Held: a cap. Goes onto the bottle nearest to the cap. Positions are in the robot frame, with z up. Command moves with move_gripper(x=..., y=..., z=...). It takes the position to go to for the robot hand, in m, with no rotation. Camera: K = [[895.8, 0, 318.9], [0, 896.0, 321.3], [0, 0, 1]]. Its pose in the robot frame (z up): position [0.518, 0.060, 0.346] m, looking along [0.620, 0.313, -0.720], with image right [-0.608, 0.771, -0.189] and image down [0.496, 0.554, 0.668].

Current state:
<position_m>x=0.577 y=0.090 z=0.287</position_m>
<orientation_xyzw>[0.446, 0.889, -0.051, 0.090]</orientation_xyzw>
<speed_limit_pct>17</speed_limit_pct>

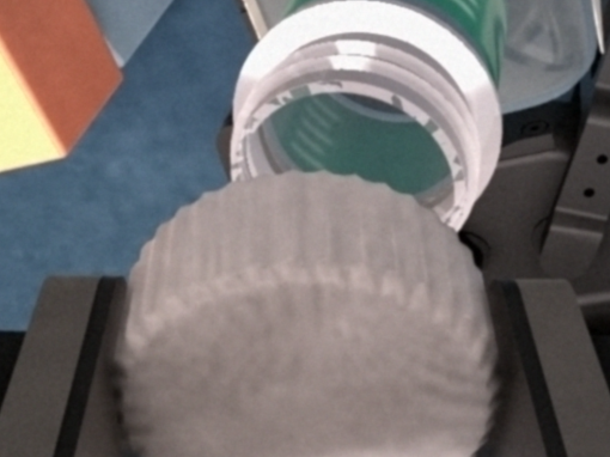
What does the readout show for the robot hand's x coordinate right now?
0.577
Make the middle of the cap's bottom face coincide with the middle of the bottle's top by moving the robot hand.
move_gripper(x=0.579, y=0.091, z=0.260)
